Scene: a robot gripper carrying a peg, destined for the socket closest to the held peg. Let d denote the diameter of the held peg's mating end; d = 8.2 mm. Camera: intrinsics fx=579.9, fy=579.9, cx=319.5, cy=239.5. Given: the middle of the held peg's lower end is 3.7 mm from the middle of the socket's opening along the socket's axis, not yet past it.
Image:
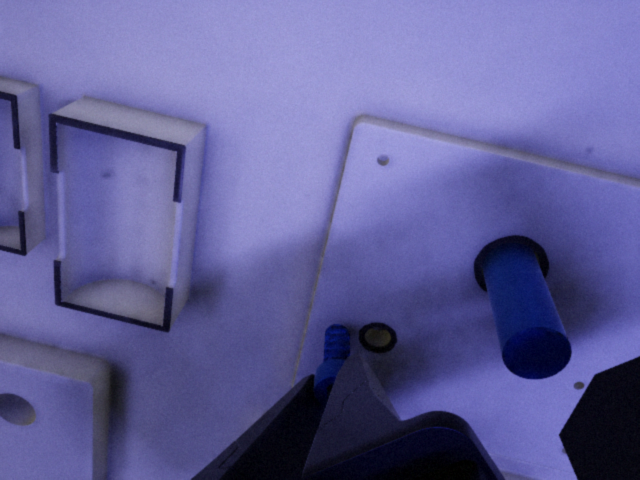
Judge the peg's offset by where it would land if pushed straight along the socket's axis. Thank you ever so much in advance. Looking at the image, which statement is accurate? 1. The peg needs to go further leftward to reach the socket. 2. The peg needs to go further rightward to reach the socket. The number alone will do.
2
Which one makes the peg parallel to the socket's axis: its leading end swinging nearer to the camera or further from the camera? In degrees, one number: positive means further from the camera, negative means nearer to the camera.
-1
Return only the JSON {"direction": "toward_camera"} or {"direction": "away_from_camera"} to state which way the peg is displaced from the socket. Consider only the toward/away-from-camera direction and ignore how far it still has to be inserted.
{"direction": "toward_camera"}
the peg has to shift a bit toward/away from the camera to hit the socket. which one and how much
away, 2.1 mm
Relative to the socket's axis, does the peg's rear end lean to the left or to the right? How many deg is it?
5 degrees right
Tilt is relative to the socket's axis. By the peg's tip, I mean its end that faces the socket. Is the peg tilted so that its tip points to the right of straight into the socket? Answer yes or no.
no
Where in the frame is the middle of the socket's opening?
(377, 337)
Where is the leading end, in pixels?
(337, 334)
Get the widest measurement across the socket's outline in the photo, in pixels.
26
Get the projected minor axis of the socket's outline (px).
21
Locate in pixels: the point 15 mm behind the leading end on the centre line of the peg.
(336, 363)
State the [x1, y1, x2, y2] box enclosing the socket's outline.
[364, 327, 390, 348]
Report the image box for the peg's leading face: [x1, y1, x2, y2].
[324, 323, 350, 344]
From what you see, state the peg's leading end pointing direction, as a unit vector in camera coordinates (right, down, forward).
[0.04, -0.46, 0.89]
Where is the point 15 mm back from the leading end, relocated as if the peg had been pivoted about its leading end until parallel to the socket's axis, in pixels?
(332, 364)
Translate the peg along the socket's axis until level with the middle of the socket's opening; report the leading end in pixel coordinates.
(338, 327)
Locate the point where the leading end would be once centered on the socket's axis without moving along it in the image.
(377, 344)
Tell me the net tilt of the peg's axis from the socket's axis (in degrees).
5
